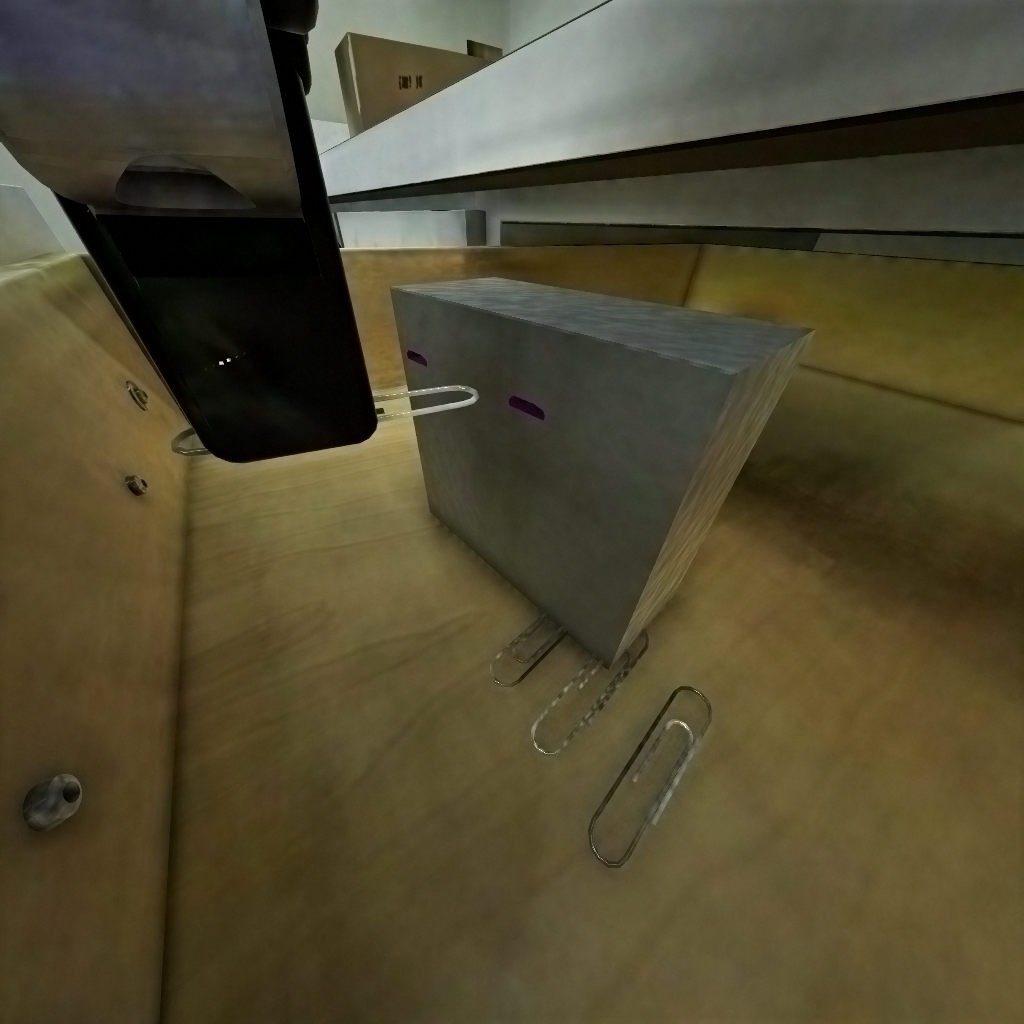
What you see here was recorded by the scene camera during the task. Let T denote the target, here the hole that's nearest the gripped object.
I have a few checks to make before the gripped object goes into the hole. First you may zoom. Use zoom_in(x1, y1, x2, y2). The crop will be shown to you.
zoom_in(380, 260, 640, 520)
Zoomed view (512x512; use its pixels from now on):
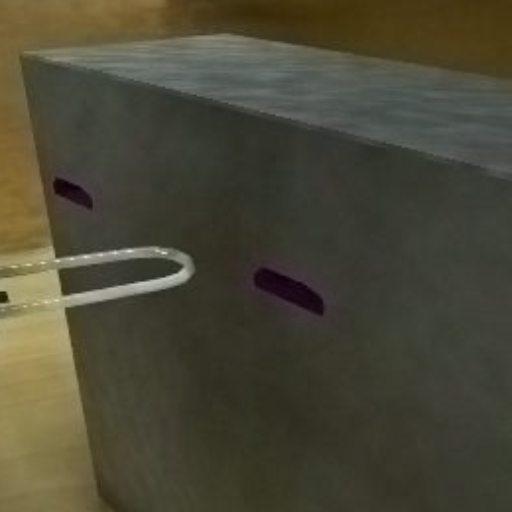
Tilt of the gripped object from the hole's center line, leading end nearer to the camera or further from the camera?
nearer
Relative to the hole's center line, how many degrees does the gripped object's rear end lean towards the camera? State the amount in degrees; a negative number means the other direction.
-15
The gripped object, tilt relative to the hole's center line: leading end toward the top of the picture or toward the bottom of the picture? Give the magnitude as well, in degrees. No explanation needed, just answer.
8 degrees down
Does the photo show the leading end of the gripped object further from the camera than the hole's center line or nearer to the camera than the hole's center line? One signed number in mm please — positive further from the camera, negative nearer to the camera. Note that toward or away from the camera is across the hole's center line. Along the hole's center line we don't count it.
-4
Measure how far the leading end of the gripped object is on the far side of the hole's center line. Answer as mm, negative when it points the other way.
-4
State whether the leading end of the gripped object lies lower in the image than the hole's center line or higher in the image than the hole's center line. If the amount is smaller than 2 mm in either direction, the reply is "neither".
higher
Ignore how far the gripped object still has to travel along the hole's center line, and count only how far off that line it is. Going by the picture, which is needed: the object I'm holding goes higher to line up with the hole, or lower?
lower
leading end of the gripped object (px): (192, 260)
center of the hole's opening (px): (287, 289)
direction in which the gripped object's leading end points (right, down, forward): [0.90, -0.27, 0.34]
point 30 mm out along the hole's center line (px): (57, 375)
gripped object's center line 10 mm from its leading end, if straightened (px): (104, 287)
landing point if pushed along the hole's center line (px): (296, 227)
